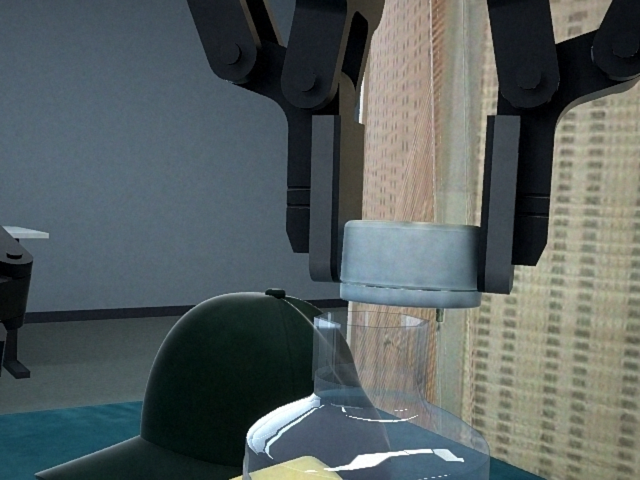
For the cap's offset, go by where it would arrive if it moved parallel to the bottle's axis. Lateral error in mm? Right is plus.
8 mm
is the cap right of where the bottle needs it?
yes
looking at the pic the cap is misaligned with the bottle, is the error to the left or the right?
to the right
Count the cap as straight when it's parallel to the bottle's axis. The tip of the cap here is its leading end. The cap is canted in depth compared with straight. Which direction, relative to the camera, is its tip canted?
Toward the camera
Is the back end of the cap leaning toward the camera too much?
No
